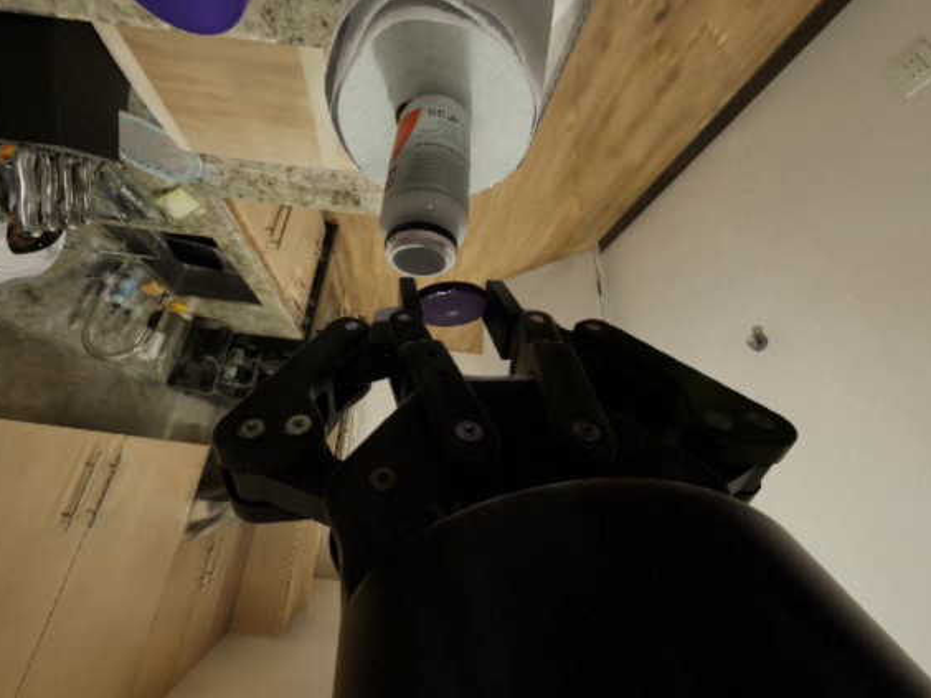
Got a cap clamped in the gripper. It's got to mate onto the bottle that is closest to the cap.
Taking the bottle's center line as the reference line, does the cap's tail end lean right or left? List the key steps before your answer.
Leading end at (449, 301)
10 mm back along its center line: (450, 320)
If it were straight, that would be at (447, 320)
The difference has a component of 2.6 px right
At about 2.11 px/mm, that's 2.6 / 2.11 = 1.2 mm
Its tail end leans asin(1.2 / 10) = 7° that way, so its leading end points left
Answer: Right

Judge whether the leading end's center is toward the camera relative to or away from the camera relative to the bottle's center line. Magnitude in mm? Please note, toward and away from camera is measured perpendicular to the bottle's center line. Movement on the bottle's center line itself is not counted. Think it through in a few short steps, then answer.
Leading end at (449, 301), bottle at (419, 262)
Gap along the axis ≈ 22.3 mm
Pushed straight on, it lands at (451, 263)
Its miss has a component of 2.2 px toward the camera
Scale that way ≈ 1.04 px/mm
Offset = 2.2 / 1.04 = 2.1 mm
Answer: Toward, 2.1 mm

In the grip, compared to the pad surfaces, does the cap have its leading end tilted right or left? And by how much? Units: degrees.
Hard to tell from this view: probably between 7 degrees left and 32 degrees right. I'd look again from closer, or from another side.

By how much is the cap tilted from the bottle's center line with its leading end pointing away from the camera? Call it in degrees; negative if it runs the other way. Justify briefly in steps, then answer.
Leading end at (449, 301)
10 mm back along its center line: (450, 320)
If it were straight, that would be at (447, 320)
The difference has a component of 0.5 px toward the camera
At about 0.84 px/mm, that's 0.5 / 0.84 = 0.6 mm
Its tail end leans asin(0.6 / 10) = 3° that way, so its leading end points away from the camera
Answer: 3

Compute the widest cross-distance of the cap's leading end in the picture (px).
78 px

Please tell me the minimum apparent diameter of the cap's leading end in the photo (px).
38 px

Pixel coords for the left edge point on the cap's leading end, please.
(410, 302)

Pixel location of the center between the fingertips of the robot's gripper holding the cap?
(449, 295)

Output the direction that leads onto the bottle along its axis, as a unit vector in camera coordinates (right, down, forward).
[0.10, -0.90, 0.43]

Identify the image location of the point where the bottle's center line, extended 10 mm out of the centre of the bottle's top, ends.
(417, 279)

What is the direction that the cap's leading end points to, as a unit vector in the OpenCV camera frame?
[-0.02, -0.88, 0.48]

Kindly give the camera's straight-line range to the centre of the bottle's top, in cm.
18.7 cm

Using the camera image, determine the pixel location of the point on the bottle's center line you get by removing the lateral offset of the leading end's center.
(415, 300)
